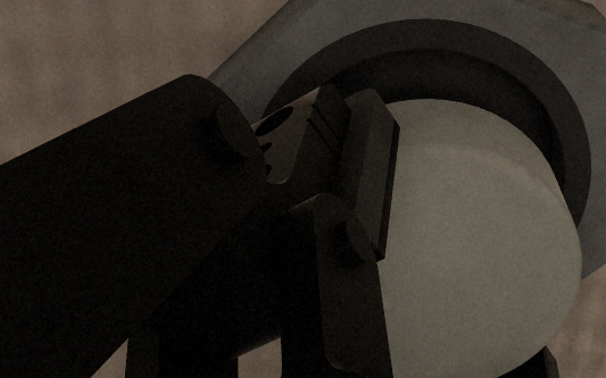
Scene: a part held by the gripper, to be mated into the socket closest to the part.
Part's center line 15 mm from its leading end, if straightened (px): (430, 271)
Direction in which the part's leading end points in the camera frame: [-0.05, -0.57, 0.82]
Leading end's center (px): (423, 226)
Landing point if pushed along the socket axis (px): (422, 214)
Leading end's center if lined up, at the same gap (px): (423, 202)
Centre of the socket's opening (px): (421, 190)
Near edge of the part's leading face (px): (405, 98)
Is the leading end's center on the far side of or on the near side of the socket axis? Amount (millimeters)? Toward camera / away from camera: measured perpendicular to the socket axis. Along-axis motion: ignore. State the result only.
Far side, 5 mm
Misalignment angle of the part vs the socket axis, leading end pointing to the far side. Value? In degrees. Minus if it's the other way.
-1
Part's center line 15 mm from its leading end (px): (429, 273)
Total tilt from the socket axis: 2 degrees
